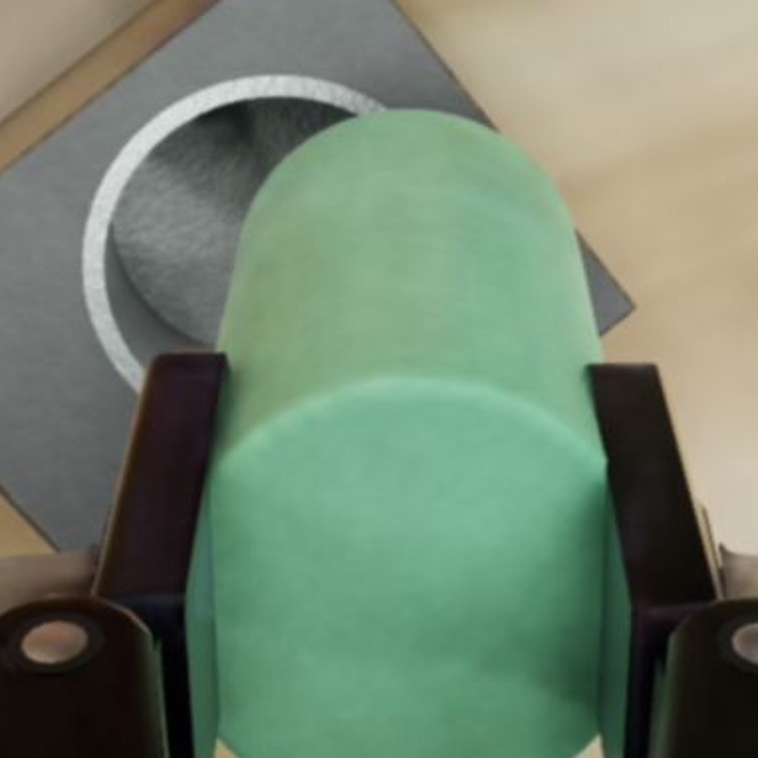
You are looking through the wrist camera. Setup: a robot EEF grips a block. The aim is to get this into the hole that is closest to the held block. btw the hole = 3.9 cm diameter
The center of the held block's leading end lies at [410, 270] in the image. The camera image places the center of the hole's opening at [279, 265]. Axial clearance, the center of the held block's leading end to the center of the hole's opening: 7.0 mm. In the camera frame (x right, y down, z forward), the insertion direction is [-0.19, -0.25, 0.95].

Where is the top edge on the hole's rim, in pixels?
[273, 95]
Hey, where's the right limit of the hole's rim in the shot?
[449, 258]
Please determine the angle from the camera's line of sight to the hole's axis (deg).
14 degrees
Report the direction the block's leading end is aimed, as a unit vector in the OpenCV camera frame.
[-0.07, -0.35, 0.93]
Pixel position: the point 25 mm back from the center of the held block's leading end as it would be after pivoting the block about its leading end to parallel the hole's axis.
[438, 332]
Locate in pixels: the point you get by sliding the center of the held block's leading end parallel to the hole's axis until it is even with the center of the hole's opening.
[403, 255]
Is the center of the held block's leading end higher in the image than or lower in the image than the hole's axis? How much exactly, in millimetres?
Higher, 0.5 mm
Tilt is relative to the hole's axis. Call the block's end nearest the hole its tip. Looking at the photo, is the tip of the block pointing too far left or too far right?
It's pointing too far right.
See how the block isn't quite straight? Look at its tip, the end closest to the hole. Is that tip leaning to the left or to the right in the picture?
Right
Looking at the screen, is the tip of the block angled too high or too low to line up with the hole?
Too high
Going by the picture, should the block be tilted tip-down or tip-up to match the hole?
tip-down
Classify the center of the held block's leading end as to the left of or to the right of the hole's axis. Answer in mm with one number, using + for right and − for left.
14.1
